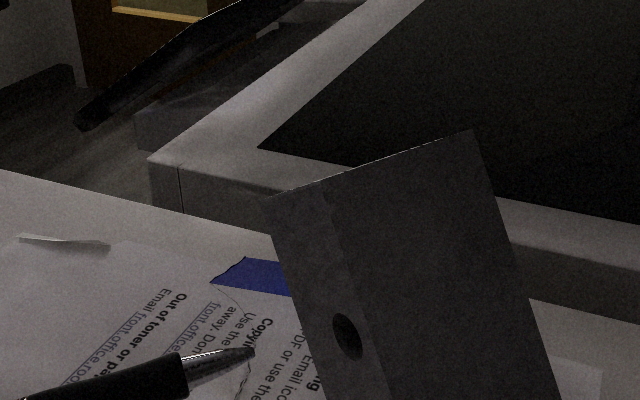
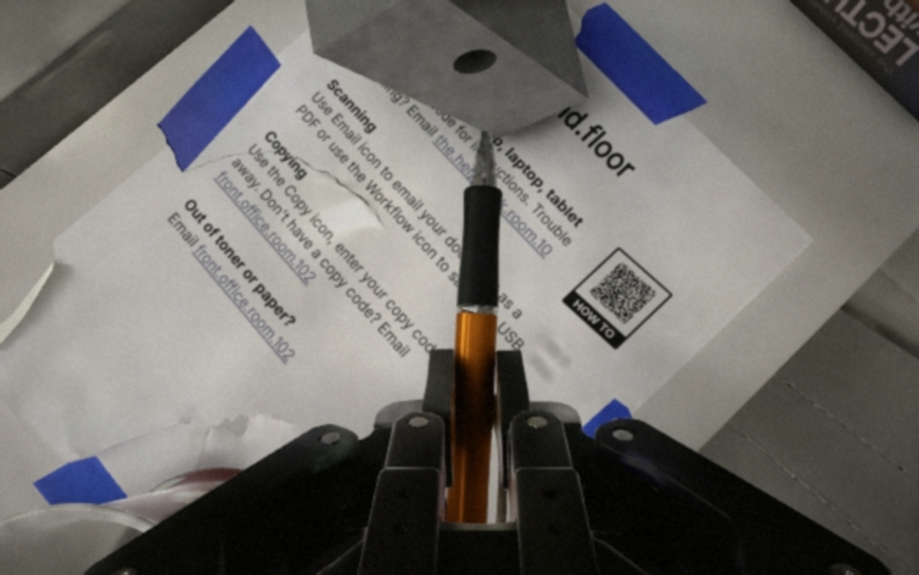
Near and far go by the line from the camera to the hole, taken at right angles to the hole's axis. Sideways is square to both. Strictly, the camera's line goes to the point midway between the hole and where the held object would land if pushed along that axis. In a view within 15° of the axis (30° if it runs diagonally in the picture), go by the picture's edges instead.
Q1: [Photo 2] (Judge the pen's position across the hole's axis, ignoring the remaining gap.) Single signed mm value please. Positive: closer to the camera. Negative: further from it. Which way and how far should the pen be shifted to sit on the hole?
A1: -8.6
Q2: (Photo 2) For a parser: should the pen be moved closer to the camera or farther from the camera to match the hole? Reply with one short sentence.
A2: It should be moved farther from the camera.
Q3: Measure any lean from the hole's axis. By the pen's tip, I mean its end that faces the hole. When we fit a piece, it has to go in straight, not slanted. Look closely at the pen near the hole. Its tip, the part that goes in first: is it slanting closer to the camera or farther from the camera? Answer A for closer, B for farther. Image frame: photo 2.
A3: A
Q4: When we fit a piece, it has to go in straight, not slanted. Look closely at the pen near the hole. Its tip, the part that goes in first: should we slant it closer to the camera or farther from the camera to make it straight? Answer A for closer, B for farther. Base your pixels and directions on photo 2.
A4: B
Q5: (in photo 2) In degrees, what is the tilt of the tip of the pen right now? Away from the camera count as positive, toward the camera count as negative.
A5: -3°
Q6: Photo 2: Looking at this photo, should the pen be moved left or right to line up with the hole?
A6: It should be moved right.
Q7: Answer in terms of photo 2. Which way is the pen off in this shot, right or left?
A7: It's off to the left.
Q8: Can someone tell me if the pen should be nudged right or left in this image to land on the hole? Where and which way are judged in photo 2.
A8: It should be nudged right.
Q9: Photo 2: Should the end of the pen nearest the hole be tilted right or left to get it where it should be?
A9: left
